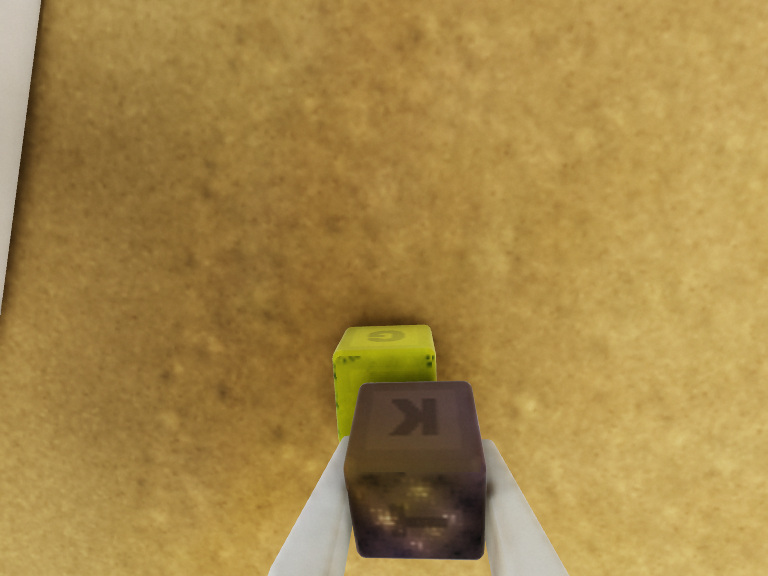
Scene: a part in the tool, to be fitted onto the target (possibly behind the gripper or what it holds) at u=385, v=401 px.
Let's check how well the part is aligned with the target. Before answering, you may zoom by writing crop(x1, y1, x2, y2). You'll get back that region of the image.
crop(260, 210, 550, 500)
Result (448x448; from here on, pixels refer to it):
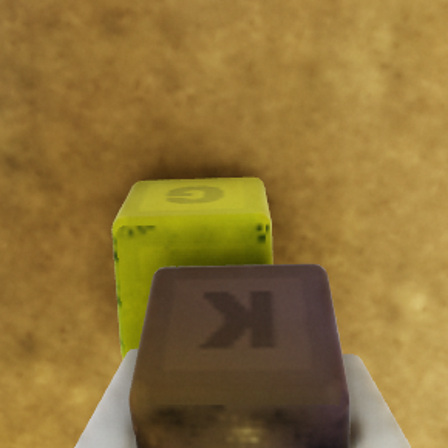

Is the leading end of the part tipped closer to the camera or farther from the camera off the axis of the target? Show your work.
If it were straight, the part would be seen about 28° from end-on
It's seen about 42° from end-on
Its back end leans 42 - 28 = 14° farther from the camera, so its leading end points closer to the camera
Answer: Closer

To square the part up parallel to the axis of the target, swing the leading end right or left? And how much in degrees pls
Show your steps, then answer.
Leading end at [242, 326]
30 mm back along its center line: [242, 444]
If it were straight, that would be at [246, 409]
The difference has a component of 2.0 px left
At about 5.64 px/mm, that's 2.0 / 5.64 = 0.4 mm
Its back end leans asin(0.4 / 30) = 1° that way, so its leading end points right
Answer: Left, 1°

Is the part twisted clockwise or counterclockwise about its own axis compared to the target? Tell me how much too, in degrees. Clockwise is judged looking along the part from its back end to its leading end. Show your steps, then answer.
Across its leading end, its midline runs from [162, 327] to [324, 326]
Matched to the target, that would run from [162, 326] to [324, 327]
So it's rolled about 1° counterclockwise
Answer: Counterclockwise, 1°

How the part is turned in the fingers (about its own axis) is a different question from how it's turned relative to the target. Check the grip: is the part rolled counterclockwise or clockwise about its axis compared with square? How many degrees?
Counterclockwise, 3°

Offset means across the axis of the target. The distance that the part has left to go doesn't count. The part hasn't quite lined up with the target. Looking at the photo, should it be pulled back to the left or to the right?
It should be pulled back to the left.

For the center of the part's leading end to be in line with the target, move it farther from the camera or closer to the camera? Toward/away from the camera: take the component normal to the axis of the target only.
Closer

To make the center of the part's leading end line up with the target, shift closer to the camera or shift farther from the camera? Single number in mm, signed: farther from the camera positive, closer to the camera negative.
-4.7
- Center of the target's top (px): [193, 295]
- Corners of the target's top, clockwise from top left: [112, 223], [269, 219], [273, 365], [122, 367]
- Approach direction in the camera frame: [0.06, -0.17, 0.98]
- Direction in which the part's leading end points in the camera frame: [0.07, -0.42, 0.90]
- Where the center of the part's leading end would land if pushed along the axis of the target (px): [242, 316]
